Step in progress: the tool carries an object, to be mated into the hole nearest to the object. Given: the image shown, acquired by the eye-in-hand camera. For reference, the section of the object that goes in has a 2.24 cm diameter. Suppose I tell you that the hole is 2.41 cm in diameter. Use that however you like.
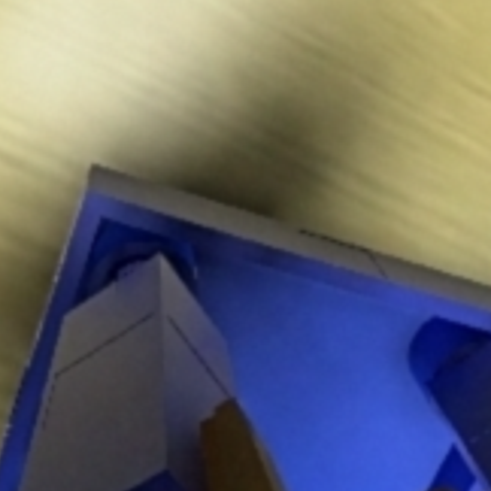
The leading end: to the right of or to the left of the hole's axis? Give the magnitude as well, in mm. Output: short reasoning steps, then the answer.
Leading end at [145, 294], hole at [143, 293]
Gap along the axis ≈ 4.7 mm
Pushed straight in, it lands at [145, 287]
Its miss has a component of 2.2 px to the right
Scale that way ≈ 3.52 px/mm
Offset = 2.2 / 3.52 = 0.6 mm
Answer: Right, 0.6 mm
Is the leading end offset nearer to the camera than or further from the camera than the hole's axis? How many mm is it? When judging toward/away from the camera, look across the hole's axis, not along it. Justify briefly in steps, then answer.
Leading end at [145, 294], hole at [143, 293]
Gap along the axis ≈ 4.7 mm
Pushed straight in, it lands at [145, 287]
Its miss has a component of 5.9 px nearer to the camera
Scale that way ≈ 3.23 px/mm
Offset = 5.9 / 3.23 = 1.8 mm
Answer: Nearer, 1.8 mm
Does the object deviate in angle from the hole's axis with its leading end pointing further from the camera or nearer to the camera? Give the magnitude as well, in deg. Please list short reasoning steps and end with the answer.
Leading end at [145, 294]
50 mm back along its center line: [143, 372]
If it were straight, that would be at [146, 379]
The difference has a component of 7.3 px nearer to the camera
At about 3.87 px/mm, that's 7.3 / 3.87 = 1.9 mm
Its back end leans asin(1.9 / 50) = 2° that way, so its leading end points further from the camera
Answer: Further, 2°
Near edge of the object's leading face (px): [144, 259]
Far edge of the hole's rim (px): [143, 332]
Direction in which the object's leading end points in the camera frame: [0.08, -0.17, 0.98]
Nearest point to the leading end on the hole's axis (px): [143, 300]
